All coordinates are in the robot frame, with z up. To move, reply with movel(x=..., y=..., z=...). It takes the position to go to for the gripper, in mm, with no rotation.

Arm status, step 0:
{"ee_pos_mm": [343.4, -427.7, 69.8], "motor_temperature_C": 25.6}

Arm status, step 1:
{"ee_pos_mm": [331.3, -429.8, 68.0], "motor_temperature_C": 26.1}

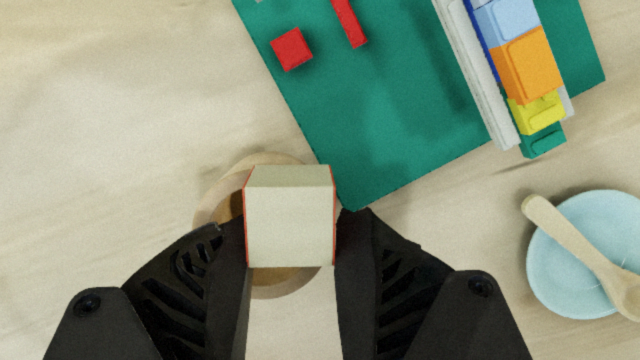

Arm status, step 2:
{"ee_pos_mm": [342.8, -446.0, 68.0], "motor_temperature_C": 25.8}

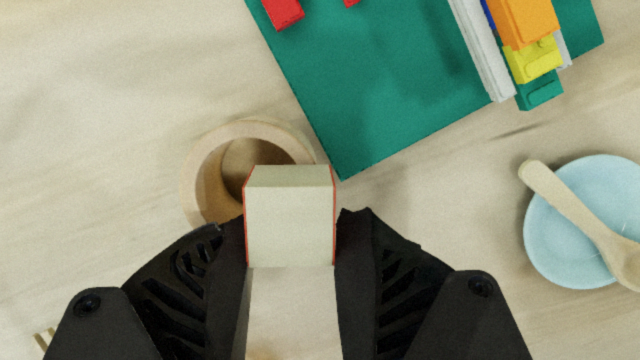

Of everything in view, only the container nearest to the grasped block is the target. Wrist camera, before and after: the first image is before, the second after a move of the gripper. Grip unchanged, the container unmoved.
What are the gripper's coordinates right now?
[342.8, -446.0, 68.0]

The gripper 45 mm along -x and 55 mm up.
movel(x=297.8, y=-446.0, z=123.0)
